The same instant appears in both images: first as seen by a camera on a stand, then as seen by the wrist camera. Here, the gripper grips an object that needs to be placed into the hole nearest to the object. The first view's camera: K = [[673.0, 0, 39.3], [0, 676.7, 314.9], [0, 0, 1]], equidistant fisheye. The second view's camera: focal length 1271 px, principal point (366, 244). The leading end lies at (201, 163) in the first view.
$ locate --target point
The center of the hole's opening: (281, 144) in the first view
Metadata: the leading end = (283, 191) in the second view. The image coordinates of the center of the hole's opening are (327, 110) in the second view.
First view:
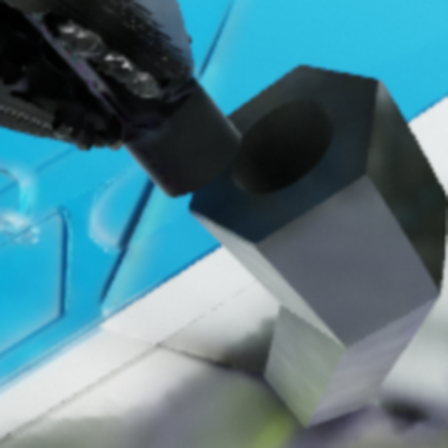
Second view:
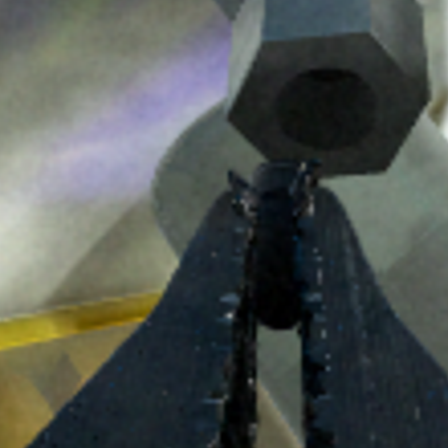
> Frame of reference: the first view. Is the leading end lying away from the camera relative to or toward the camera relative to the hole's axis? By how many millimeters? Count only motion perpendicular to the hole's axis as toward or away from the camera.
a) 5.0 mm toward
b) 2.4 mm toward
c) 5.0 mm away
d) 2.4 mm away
a

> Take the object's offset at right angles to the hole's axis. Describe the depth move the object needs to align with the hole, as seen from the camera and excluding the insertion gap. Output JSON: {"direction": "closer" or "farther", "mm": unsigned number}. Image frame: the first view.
{"direction": "farther", "mm": 5.0}

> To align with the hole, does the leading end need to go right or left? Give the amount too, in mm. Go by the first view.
right, 8.3 mm

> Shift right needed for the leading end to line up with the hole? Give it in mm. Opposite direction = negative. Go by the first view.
8.3

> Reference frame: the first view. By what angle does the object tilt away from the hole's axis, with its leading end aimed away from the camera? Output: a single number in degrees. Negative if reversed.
-10

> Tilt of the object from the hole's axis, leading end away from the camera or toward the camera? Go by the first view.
toward
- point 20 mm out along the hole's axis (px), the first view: (179, 26)
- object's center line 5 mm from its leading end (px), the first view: (173, 129)
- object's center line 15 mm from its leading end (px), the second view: (280, 250)
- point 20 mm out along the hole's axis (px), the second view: (327, 204)
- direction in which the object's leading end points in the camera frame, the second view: [-0.03, -0.55, 0.84]
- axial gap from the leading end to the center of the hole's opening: 8.8 mm
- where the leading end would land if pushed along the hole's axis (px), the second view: (284, 151)
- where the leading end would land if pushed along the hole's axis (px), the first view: (245, 210)
